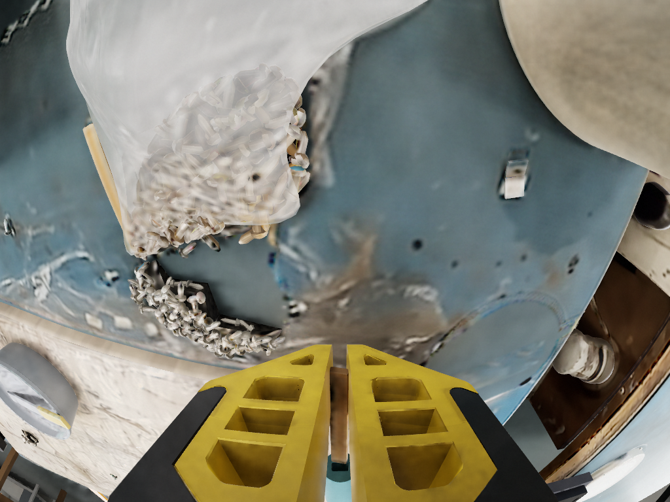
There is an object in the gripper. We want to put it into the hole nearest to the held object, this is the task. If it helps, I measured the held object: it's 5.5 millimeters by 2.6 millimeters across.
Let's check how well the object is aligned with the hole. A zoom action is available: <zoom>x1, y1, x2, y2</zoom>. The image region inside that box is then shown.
<zoom>280, 390, 390, 500</zoom>
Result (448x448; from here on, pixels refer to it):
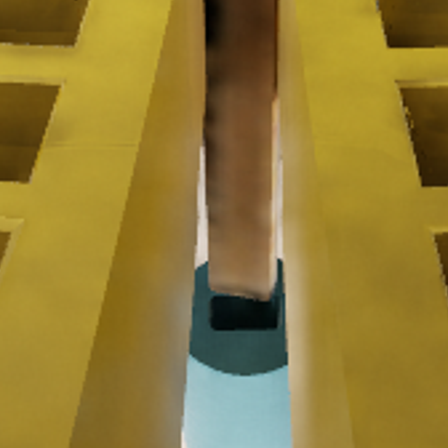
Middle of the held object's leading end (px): (242, 287)
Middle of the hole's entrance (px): (245, 312)
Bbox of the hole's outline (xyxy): [208, 294, 283, 330]
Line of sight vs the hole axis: 26°
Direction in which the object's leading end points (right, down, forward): [0.01, 0.92, 0.39]
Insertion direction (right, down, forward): [0.01, 0.88, 0.47]
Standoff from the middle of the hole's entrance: 0.010 m
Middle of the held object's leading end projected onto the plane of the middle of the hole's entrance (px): (242, 331)
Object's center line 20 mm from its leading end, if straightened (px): (241, 170)
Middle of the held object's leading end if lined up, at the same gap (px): (245, 266)
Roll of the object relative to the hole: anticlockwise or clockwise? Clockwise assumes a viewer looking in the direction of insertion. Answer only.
Clockwise
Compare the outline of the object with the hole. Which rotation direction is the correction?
Counterclockwise
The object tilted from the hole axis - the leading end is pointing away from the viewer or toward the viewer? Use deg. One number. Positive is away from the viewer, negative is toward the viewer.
-5
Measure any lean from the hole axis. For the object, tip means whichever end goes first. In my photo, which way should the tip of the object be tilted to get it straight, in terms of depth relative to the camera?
Away from the camera
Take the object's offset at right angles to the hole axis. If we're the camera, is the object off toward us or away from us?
toward us
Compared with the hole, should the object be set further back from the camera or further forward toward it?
Further back
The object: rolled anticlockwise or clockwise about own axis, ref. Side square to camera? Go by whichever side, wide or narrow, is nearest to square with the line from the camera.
Clockwise
